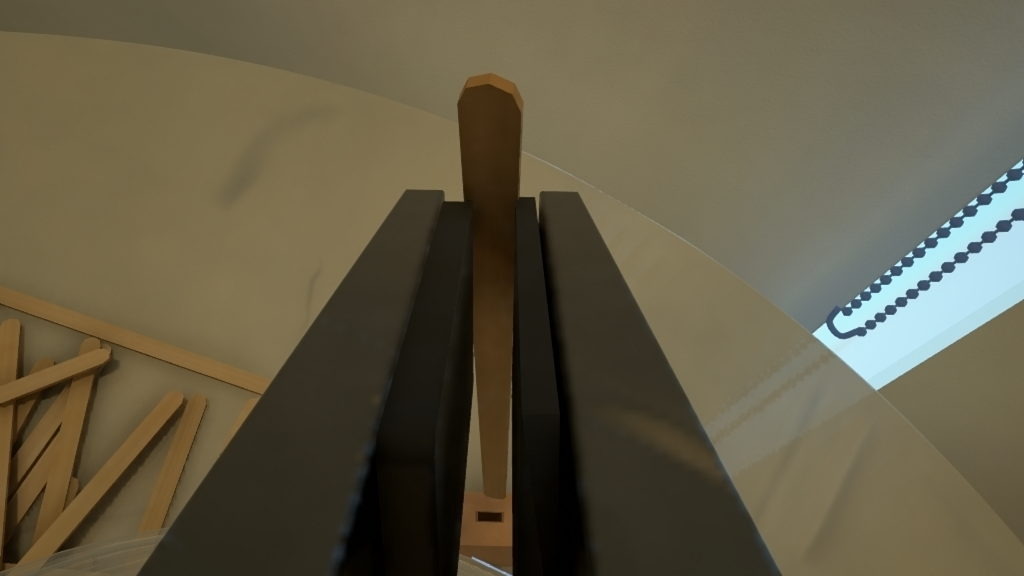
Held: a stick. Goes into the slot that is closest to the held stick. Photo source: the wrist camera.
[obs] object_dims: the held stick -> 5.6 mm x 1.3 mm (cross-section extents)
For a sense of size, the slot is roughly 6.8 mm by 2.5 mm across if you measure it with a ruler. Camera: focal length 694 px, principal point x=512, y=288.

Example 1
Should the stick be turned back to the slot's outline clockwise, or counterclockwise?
counterclockwise
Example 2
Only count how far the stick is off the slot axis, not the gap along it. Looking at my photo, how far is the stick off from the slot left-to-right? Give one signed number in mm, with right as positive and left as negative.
-2.7 mm
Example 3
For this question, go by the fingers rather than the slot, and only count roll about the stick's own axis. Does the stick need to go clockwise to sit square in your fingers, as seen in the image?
No
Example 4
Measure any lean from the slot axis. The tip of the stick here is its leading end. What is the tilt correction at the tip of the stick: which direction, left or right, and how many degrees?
Left, 11.3°
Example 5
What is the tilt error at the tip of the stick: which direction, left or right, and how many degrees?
Right, 11.3°
